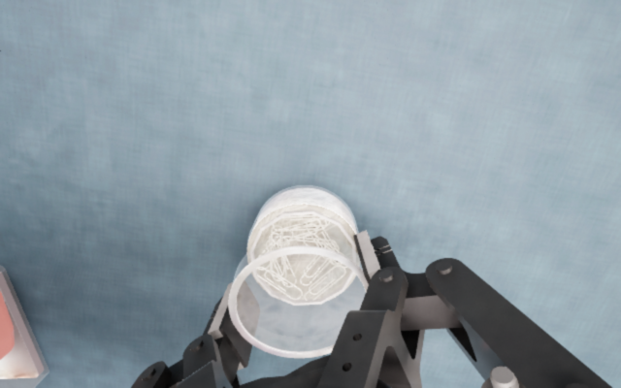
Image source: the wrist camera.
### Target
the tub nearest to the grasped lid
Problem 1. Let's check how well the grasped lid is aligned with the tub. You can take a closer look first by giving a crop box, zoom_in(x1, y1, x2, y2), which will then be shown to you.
zoom_in(200, 158, 430, 388)
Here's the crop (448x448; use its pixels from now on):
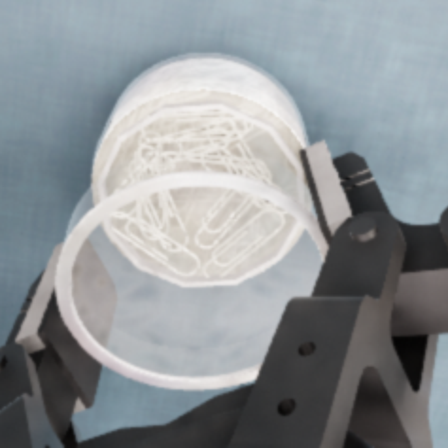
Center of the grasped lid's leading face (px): [198, 254]
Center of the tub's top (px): [201, 201]
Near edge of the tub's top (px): [209, 103]
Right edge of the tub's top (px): [306, 209]
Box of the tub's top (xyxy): [97, 104, 305, 287]
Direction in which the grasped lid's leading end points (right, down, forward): [-0.04, -0.42, 0.91]
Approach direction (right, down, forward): [0.02, -0.32, 0.95]
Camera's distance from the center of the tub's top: 16.5 cm
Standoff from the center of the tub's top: 0.0184 m
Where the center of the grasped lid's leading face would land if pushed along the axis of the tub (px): [201, 212]
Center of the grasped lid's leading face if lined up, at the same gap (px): [198, 242]

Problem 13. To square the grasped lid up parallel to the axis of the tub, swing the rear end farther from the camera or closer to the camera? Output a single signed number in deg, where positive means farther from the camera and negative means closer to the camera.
-6

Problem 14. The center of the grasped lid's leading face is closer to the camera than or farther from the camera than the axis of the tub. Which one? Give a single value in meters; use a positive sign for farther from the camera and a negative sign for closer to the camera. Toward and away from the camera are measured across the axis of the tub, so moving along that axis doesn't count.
0.0033

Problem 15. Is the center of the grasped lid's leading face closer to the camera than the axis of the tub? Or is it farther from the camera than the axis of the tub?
Farther

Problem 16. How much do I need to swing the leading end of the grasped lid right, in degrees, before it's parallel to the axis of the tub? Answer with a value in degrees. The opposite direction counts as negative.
4

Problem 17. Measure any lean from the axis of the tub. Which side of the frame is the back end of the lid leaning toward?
Right
